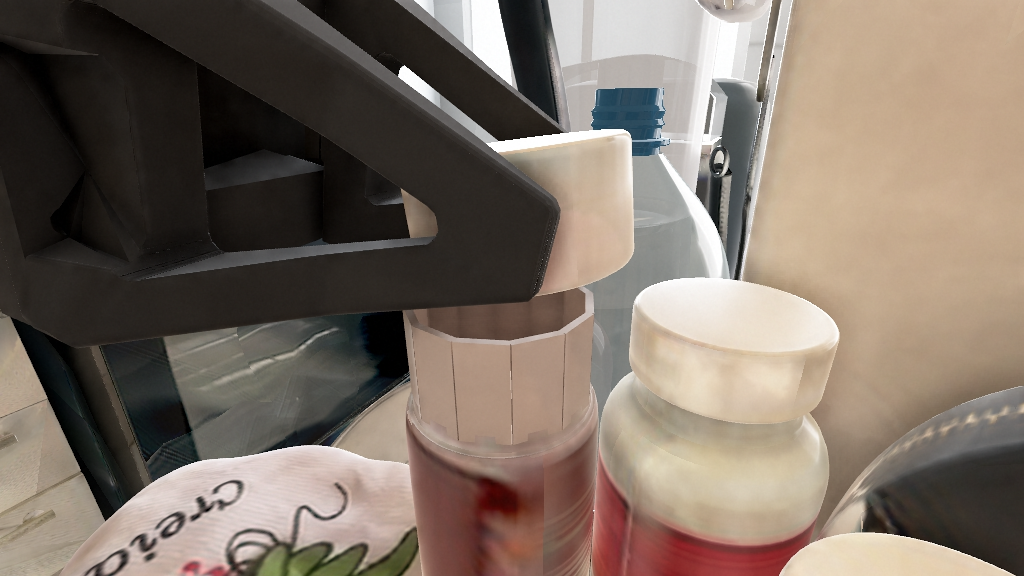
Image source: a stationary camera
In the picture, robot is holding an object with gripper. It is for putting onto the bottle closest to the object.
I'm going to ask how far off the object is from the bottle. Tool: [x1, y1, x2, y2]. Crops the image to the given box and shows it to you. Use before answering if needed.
[310, 80, 680, 450]
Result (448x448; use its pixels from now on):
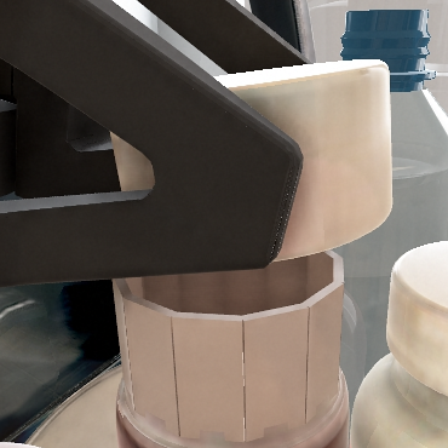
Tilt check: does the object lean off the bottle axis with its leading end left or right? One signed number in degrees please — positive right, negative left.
6
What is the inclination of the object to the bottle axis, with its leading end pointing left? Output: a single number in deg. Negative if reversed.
-6
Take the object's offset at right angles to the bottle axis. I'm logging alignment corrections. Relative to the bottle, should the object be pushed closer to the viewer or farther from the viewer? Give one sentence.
It should be pushed closer to the viewer.
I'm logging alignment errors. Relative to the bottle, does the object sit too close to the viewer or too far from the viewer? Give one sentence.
It sits too far from the viewer.
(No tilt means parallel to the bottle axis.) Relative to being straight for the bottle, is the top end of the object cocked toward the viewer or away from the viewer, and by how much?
Away from the viewer, 3°
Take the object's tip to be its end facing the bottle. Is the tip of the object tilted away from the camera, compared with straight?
No
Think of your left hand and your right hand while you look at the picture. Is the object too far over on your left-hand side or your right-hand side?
It's too far over on the right-hand side.
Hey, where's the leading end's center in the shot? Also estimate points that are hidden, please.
[260, 221]
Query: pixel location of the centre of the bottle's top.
[229, 264]
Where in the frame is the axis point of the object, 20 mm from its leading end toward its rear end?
[244, 88]
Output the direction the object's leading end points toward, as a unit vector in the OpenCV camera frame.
[0.12, 0.94, 0.33]
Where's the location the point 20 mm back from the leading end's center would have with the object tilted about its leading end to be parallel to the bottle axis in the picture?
[259, 88]
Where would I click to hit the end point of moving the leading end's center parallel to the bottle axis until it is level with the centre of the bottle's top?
[260, 249]
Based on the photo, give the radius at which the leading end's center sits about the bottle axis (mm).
8 mm
